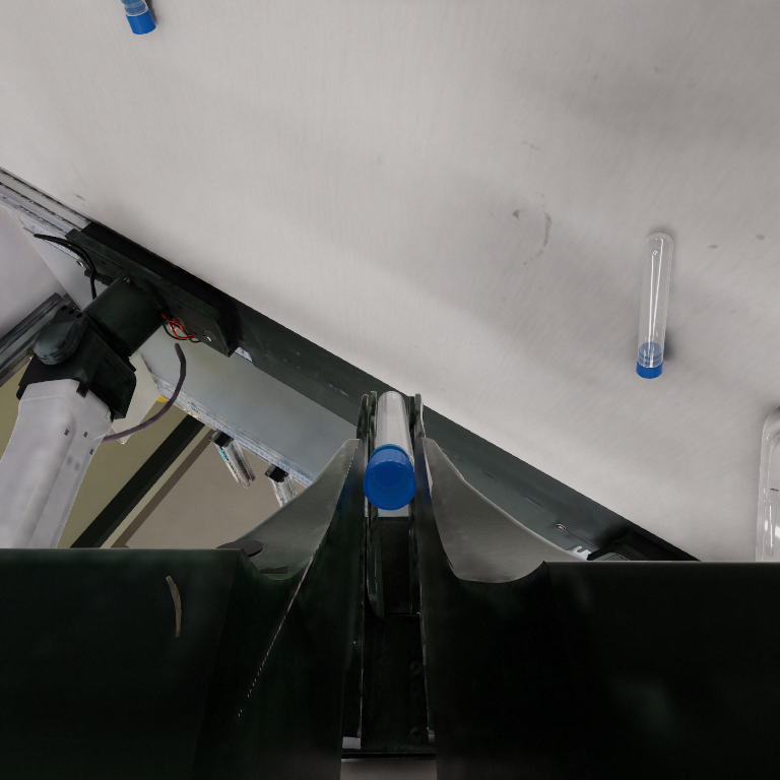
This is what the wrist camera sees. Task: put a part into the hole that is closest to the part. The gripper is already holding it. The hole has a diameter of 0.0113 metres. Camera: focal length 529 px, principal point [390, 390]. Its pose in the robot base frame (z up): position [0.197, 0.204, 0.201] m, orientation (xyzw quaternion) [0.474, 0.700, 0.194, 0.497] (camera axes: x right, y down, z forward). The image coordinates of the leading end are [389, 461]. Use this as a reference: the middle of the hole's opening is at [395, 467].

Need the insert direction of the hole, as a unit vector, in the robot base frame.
[0.75, -0.32, -0.59]
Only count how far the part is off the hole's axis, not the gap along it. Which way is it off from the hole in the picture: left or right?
Left
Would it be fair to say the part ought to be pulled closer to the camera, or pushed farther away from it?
pushed
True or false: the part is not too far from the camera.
True
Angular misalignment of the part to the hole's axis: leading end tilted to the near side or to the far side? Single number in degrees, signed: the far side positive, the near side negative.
0
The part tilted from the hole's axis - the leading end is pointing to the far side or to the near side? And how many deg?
0°
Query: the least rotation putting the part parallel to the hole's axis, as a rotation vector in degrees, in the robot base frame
[0, 0, 0]
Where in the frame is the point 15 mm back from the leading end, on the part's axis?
[389, 483]
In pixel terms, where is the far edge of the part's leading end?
[390, 479]
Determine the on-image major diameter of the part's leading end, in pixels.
40 px
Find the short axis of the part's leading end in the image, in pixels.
38 px
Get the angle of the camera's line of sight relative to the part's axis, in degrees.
21°
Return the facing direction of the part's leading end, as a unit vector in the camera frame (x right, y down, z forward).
[-0.01, -0.24, 0.97]
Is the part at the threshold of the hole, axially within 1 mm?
No
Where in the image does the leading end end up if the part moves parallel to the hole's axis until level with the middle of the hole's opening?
[388, 446]
